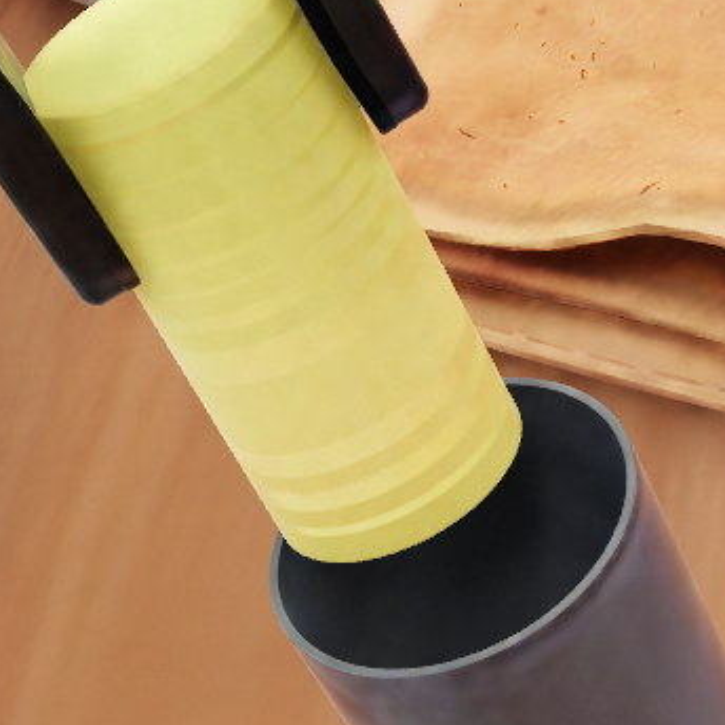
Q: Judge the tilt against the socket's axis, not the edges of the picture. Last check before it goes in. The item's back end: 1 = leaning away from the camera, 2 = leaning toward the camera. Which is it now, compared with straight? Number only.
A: 1
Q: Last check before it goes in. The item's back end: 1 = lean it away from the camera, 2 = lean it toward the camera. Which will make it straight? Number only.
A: 2
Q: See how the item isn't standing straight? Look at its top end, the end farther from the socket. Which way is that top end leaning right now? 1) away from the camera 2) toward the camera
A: 1
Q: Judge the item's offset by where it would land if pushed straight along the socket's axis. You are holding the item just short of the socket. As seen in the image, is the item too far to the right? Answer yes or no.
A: No
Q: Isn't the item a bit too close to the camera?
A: No
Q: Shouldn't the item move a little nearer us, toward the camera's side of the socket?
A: Yes
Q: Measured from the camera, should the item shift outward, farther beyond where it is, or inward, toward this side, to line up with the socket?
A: Inward
